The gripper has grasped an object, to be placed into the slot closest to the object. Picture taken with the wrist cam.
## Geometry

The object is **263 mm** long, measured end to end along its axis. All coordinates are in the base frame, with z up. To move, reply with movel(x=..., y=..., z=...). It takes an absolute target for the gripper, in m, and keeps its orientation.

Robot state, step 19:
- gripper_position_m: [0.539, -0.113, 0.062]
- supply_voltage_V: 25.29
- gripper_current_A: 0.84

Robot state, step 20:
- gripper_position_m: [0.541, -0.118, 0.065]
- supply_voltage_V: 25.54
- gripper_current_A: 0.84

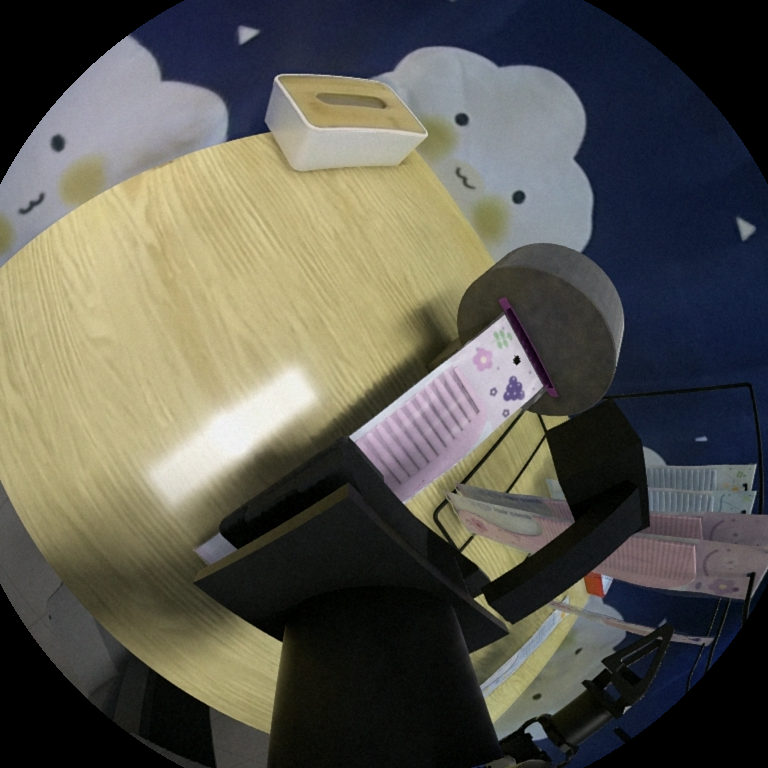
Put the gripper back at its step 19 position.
movel(x=0.539, y=-0.113, z=0.062)
